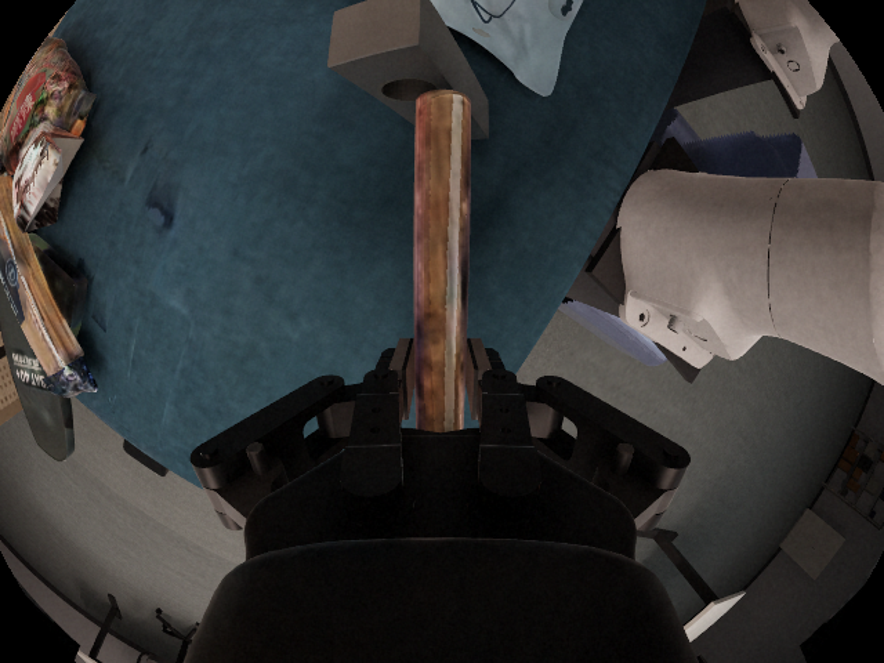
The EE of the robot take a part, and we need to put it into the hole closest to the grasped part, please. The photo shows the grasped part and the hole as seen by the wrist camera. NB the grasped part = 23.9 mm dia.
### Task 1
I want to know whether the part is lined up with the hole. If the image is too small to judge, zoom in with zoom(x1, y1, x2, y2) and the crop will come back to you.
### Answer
zoom(300, 0, 570, 270)
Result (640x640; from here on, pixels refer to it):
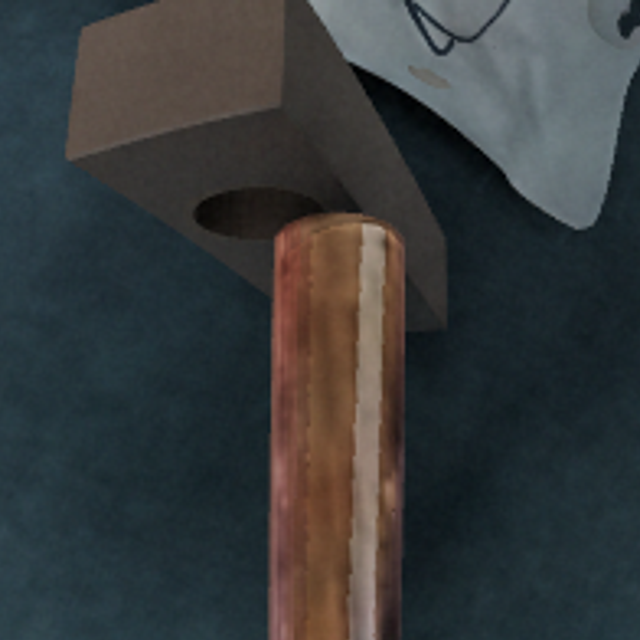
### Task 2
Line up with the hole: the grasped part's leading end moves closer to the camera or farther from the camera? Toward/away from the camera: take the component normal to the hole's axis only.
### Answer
Farther
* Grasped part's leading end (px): [339, 234]
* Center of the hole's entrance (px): [259, 215]
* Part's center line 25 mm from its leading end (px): [338, 356]
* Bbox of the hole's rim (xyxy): [193, 187, 324, 239]
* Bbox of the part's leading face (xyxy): [276, 208, 403, 256]
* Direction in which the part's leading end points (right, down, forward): [0.01, -0.96, -0.27]
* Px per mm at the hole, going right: 5.1
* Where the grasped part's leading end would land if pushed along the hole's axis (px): [339, 196]
